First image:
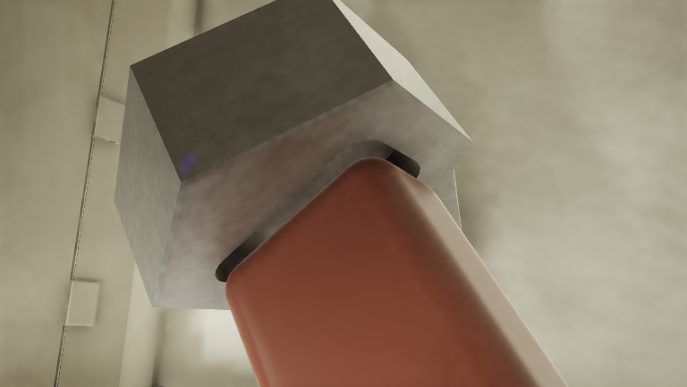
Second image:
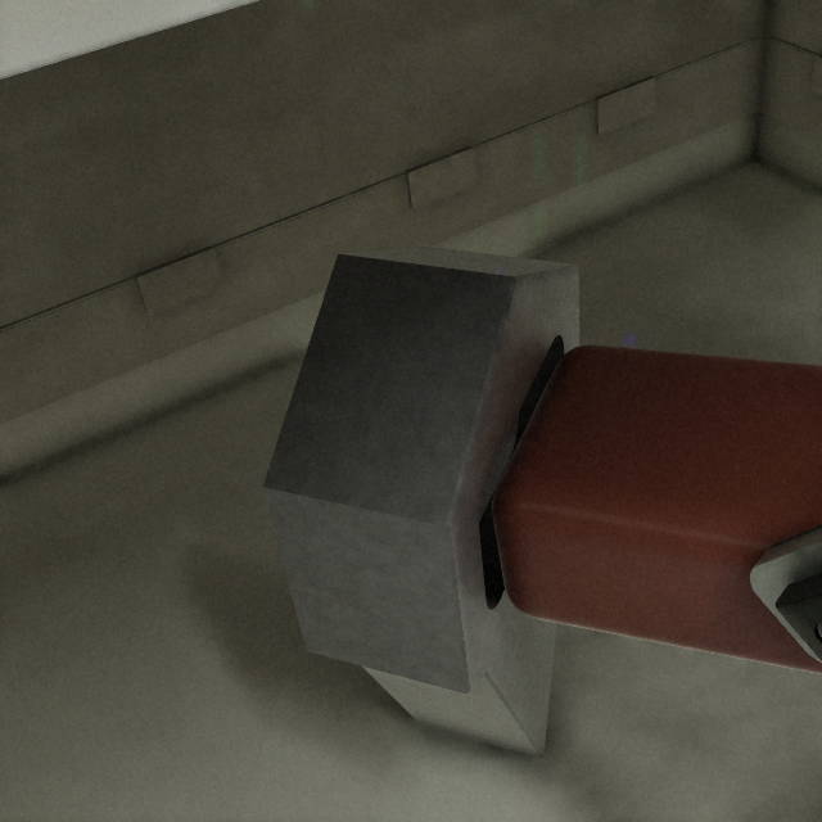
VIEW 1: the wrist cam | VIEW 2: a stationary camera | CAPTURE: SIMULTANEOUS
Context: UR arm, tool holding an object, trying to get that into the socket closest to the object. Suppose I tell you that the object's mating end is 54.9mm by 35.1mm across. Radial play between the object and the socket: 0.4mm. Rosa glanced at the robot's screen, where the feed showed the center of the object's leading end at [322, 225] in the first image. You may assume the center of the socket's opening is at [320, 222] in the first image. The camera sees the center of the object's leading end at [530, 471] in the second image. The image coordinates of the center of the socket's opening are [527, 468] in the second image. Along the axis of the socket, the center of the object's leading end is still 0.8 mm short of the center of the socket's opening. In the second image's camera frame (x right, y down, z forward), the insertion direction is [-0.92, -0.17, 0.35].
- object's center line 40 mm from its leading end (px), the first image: [393, 363]
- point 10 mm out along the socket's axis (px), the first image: [338, 253]
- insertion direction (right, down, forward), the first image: [-0.46, -0.75, 0.48]
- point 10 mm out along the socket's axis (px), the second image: [574, 477]
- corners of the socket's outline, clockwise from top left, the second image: [563, 319], [566, 445], [488, 626], [476, 498]
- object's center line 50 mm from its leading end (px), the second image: [784, 507]
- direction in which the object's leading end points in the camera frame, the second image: [-0.91, -0.11, 0.40]
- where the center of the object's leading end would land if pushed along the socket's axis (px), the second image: [526, 471]
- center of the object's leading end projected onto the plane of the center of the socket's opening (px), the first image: [320, 223]

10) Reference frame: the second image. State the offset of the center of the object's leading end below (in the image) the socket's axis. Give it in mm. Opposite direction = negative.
+0.6

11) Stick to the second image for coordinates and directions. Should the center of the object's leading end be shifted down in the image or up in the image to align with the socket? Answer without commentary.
up

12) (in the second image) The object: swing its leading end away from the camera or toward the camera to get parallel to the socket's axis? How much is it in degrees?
toward, 3 degrees

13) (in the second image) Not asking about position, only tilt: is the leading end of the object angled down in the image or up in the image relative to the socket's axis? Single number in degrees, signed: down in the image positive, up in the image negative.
+3

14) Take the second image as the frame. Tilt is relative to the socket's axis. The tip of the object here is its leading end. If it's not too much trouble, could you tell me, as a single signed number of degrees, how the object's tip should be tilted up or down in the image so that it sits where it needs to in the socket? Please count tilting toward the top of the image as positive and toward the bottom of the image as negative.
+3°

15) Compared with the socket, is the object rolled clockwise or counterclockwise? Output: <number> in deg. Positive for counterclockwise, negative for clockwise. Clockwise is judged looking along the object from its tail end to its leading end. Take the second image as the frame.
-1

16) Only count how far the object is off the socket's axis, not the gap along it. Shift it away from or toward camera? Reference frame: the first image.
Toward

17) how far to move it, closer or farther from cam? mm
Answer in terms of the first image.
closer, 0.6 mm
